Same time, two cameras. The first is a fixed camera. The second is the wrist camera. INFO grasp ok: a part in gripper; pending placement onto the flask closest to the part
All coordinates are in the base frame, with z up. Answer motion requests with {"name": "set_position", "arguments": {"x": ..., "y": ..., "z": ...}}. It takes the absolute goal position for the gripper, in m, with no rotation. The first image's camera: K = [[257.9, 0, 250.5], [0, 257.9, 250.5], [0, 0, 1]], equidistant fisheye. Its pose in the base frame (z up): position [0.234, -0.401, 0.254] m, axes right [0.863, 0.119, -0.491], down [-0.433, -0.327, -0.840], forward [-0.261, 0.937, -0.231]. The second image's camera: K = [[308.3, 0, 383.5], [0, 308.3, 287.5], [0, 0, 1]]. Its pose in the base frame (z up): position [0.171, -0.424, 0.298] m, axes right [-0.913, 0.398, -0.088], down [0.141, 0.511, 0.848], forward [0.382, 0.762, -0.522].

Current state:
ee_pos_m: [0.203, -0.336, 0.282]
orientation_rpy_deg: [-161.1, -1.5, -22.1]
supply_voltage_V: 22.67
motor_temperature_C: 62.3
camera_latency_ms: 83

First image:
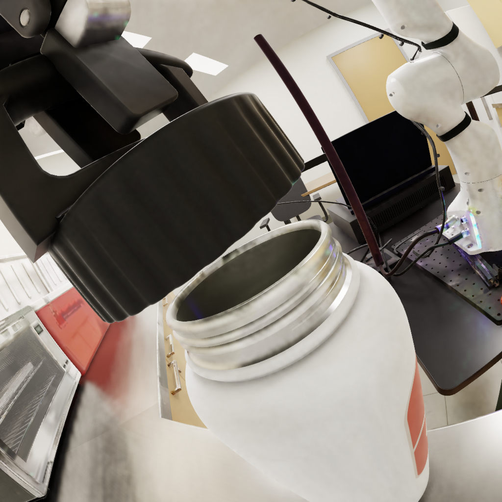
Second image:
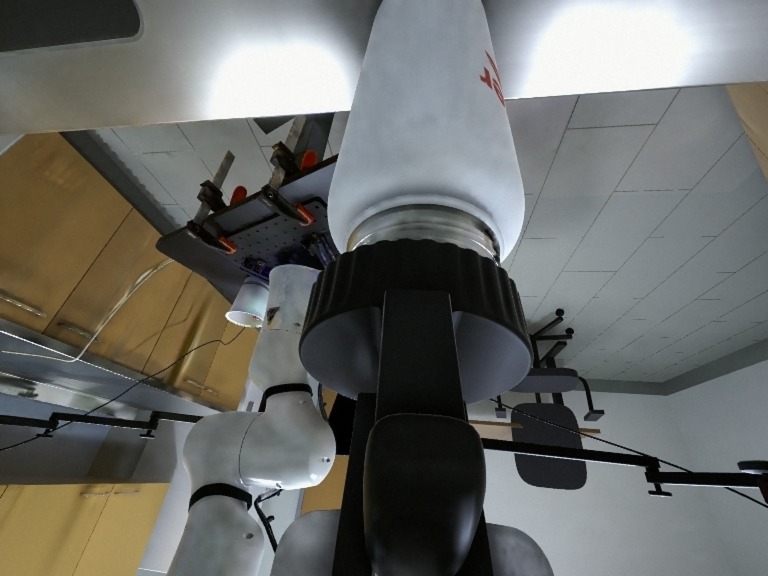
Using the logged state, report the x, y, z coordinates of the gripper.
[0.203, -0.336, 0.282]
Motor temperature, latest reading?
62.3 C
